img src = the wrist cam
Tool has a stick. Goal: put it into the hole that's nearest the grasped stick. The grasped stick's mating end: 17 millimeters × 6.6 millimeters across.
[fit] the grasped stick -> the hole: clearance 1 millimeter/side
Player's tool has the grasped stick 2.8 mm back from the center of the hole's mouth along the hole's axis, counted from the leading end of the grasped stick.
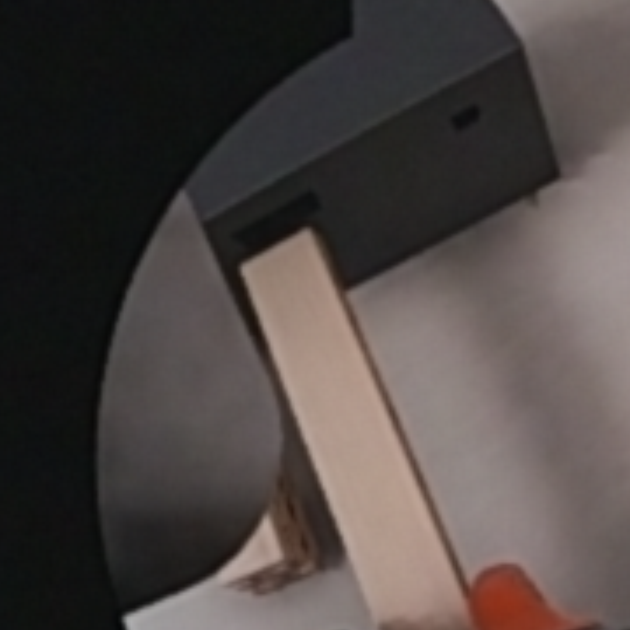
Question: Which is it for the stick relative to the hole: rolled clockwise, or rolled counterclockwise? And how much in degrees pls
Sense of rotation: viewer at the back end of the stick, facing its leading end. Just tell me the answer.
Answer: Counterclockwise, 1°
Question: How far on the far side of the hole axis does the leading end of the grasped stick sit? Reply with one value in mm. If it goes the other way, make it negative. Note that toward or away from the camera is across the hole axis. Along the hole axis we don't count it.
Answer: +6.5
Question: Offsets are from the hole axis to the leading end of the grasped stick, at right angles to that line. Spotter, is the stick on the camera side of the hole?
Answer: No
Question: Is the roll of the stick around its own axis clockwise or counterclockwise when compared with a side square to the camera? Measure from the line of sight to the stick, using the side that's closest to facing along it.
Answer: Counterclockwise
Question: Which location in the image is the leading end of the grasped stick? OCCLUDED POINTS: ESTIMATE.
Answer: (280, 250)
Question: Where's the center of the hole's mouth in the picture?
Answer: (278, 220)
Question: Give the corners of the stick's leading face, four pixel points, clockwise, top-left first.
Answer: (238, 265), (309, 225), (321, 235), (252, 274)
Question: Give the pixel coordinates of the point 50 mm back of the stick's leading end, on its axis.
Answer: (368, 472)
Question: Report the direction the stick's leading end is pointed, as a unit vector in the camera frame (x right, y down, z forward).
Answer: [-0.34, -0.84, 0.43]
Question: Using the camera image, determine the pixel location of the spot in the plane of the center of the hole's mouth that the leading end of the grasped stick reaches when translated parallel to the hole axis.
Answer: (275, 239)
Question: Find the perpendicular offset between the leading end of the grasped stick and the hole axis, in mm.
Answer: 6.8 mm
